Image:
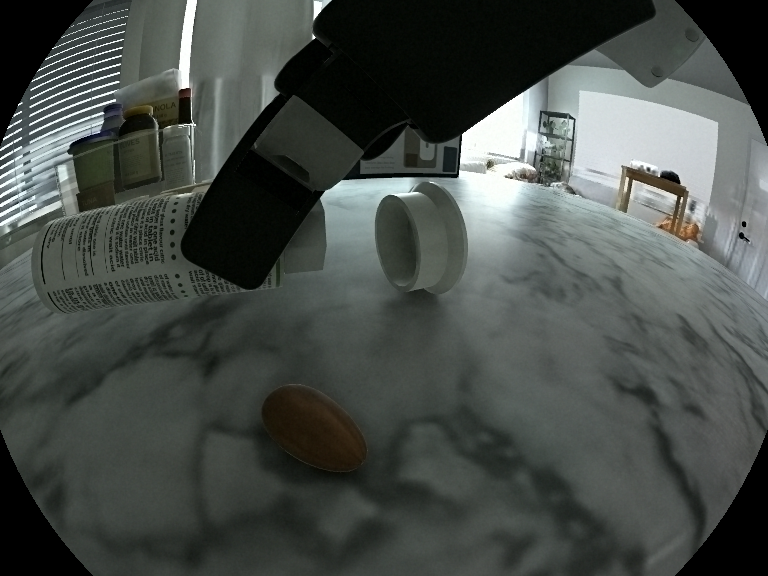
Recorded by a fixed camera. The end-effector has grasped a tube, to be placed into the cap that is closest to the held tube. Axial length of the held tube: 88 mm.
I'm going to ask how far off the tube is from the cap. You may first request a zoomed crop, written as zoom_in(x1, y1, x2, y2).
zoom_in(0, 0, 470, 470)
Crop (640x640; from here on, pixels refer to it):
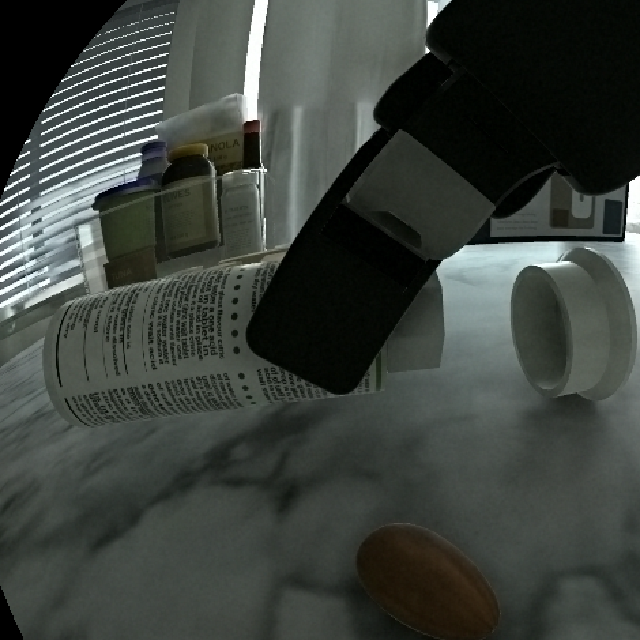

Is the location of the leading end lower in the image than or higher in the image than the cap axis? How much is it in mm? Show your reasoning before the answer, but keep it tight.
Leading end at [431, 317], cap at [537, 332]
Gap along the axis ≈ 20.0 mm
Pushed straight in, it lands at [515, 304]
Its miss has a component of 30.6 px toward the top of the picture
Scale that way ≈ 4.46 px/mm
Offset = 30.6 / 4.46 = 6.9 mm
Answer: Higher, 6.9 mm

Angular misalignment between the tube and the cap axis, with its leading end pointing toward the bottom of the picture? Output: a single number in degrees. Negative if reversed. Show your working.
Leading end at [431, 317]
50 mm back along its center line: [205, 339]
If it were straight, that would be at [212, 364]
The difference has a component of 25.6 px toward the top of the picture
At about 4.78 px/mm, that's 25.6 / 4.78 = 5.4 mm
Its back end leans asin(5.4 / 50) = 6° that way, so its leading end points toward the bottom of the picture
Answer: +6

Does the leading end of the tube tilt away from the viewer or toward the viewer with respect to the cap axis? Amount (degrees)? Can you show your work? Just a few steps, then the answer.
If it were straight, the tube would be seen about 79° from end-on
It's seen about 77° from end-on
Its back end leans 79 - 77 = 2° toward the viewer, so its leading end points away from the viewer
Answer: Away, 2°

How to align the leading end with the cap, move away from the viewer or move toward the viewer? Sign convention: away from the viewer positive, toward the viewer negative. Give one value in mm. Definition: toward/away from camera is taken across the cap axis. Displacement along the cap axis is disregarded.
-9.2
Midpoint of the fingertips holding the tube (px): [299, 339]
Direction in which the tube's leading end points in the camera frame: [0.90, -0.11, 0.43]
